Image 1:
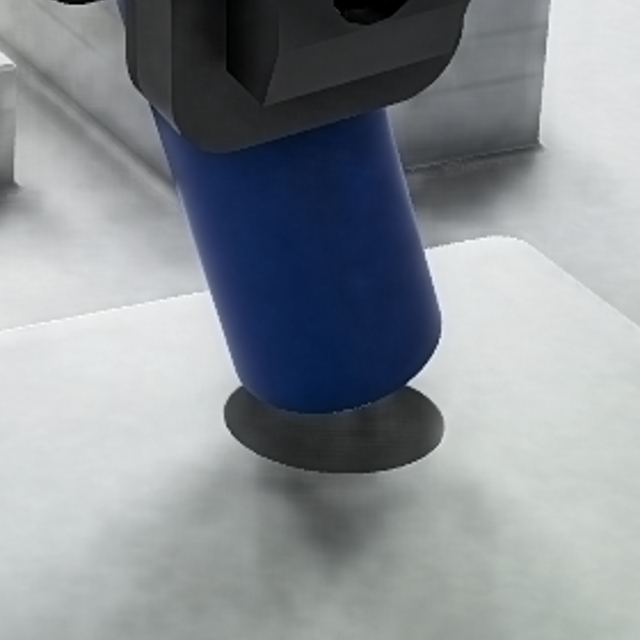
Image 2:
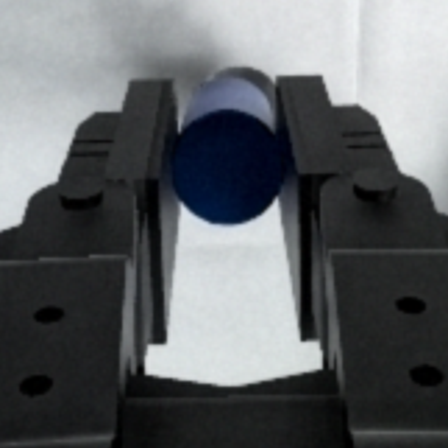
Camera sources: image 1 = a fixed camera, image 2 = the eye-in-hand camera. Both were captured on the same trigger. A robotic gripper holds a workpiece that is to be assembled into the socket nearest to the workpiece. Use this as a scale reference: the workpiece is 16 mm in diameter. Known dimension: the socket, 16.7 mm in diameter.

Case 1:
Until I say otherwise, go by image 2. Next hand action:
Tilt the workpiece's tail end 22 degrees away from the camera, pivoting on its leading end. Move the workpiece 2 mm right and 2 mm away from the camera. Then guide it straight in.
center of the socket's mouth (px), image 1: (334, 417)
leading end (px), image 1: (338, 342)
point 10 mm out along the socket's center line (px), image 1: (342, 301)
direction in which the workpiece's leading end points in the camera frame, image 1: [0.27, 0.75, 0.60]
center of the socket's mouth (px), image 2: (237, 106)
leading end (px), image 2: (229, 120)
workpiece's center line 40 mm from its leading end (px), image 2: (227, 156)
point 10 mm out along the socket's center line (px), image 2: (243, 132)
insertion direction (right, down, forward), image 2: [-0.11, -0.34, 0.94]
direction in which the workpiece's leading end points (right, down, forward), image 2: [0.01, 0.03, 1.00]
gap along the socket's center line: 8 mm
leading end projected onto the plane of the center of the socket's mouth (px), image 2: (224, 99)
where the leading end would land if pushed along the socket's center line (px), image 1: (331, 436)
